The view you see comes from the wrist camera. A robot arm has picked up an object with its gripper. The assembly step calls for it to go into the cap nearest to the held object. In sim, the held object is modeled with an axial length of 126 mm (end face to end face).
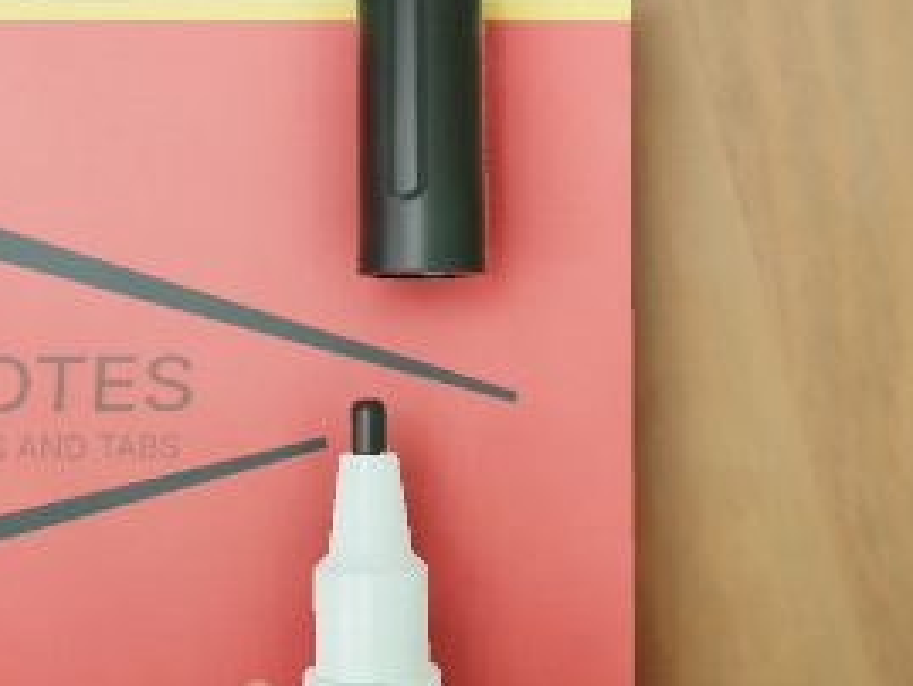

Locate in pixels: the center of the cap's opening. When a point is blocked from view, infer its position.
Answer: [422, 276]
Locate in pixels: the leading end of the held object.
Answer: [368, 398]
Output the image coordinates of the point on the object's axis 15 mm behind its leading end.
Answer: [370, 538]
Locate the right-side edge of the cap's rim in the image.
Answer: [476, 275]
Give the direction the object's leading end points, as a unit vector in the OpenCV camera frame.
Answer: [-0.02, -1.00, 0.03]
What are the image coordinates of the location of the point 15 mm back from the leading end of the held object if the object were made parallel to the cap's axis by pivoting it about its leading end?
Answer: [369, 537]
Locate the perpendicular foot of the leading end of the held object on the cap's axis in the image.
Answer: [424, 394]
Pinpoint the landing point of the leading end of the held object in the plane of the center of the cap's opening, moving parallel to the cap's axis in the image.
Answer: [366, 272]
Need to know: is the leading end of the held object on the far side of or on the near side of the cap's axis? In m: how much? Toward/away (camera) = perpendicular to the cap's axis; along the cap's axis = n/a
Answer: Hard to tell from this view: somewhere between 0.0310 m to the near side and 0.0030 m to the near side. I'd look again from closer, or from another side.
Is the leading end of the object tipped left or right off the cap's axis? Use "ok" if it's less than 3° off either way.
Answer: ok
